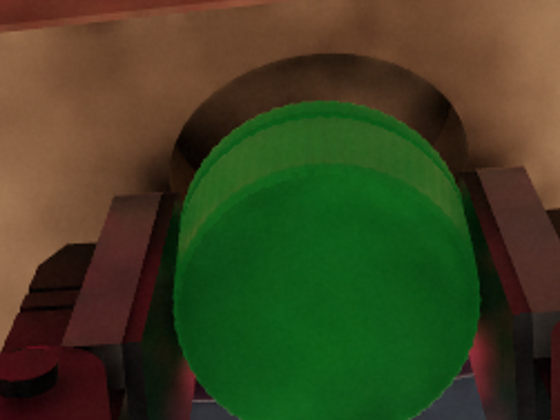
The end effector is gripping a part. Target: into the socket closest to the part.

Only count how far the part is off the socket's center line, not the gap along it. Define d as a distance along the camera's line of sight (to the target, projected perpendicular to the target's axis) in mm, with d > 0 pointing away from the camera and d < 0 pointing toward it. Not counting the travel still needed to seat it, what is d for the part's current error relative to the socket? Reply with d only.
3.7
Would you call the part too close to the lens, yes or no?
No
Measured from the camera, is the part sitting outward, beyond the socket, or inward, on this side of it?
Outward
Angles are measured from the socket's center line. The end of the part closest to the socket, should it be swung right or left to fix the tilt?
It should be swung left.
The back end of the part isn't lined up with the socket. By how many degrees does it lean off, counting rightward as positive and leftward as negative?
-2°
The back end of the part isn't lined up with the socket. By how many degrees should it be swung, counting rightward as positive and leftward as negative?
+2°
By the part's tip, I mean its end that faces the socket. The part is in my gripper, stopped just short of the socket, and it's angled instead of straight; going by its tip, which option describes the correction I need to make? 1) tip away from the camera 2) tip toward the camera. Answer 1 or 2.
2
